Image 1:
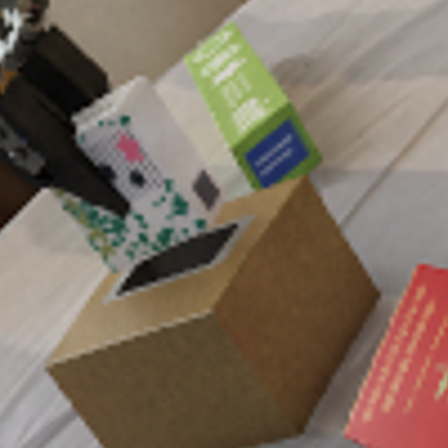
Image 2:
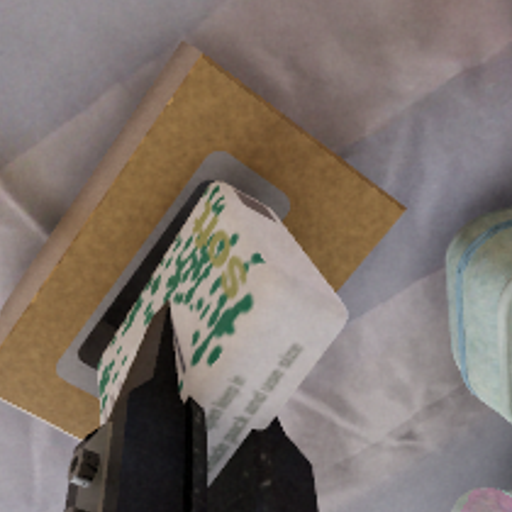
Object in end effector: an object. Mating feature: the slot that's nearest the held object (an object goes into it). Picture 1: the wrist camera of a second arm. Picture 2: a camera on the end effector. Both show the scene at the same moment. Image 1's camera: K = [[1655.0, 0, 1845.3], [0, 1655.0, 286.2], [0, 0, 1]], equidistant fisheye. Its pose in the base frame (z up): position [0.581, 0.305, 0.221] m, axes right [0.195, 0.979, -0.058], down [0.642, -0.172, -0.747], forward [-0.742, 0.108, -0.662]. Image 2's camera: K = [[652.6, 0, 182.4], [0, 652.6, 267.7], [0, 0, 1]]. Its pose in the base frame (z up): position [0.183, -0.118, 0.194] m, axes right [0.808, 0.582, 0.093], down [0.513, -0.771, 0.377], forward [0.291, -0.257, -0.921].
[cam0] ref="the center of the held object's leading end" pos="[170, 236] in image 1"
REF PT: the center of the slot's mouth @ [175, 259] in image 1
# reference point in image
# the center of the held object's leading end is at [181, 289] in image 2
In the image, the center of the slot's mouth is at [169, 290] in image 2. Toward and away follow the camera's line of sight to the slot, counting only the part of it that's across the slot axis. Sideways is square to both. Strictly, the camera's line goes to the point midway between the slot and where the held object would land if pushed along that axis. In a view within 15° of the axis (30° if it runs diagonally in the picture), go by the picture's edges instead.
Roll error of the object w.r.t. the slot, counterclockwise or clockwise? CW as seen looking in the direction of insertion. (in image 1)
Counterclockwise
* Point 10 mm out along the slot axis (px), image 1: [159, 234]
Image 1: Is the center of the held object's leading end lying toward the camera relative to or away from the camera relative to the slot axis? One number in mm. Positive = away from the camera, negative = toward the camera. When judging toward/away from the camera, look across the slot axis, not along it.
-3.3
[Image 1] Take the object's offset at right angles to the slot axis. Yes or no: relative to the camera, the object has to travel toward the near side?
No
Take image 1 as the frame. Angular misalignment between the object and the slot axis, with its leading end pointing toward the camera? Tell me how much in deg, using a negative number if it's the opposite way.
-2
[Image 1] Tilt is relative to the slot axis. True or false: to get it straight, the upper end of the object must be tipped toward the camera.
False
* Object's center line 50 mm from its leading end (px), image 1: [84, 117]
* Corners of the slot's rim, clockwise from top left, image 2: [206, 174], [271, 219], [136, 392], [72, 356]
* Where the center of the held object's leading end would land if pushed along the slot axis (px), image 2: [178, 276]
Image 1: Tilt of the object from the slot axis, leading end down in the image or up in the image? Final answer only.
Up
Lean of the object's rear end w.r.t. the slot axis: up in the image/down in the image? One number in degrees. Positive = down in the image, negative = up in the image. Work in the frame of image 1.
5
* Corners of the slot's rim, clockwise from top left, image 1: [142, 256], [241, 221], [211, 263], [113, 296]
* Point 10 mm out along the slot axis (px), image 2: [172, 307]
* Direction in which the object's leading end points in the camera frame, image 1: [0.06, 0.68, 0.73]
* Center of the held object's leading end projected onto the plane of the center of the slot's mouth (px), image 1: [183, 256]
